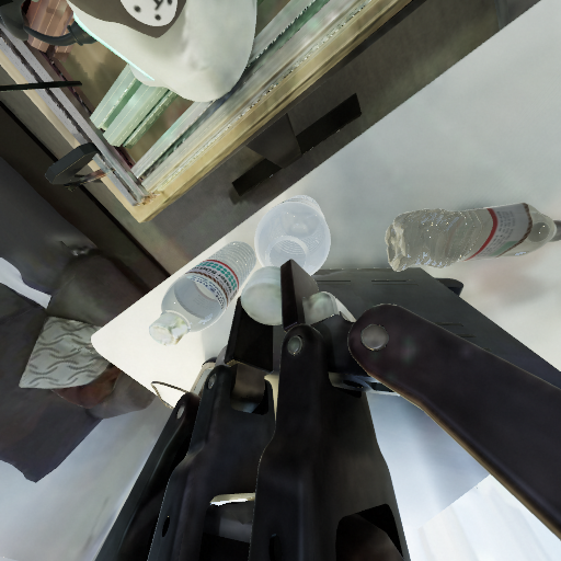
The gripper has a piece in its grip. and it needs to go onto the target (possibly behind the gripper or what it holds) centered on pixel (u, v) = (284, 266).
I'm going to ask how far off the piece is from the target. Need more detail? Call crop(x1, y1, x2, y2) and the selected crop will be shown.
crop(220, 210, 330, 320)
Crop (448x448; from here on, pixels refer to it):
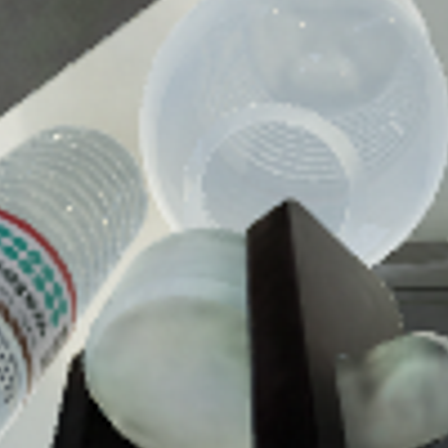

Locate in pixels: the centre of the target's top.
(263, 229)

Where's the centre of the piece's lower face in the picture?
(217, 322)

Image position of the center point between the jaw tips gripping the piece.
(229, 321)

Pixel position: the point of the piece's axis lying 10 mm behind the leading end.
(201, 367)

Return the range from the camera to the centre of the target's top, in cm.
10.4 cm

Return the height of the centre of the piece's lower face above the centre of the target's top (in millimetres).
17.3

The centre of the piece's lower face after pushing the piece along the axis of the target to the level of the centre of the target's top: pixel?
(238, 263)

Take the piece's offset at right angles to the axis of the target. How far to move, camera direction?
6.7 mm toward the camera.

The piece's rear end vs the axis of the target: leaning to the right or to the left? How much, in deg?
0 deg
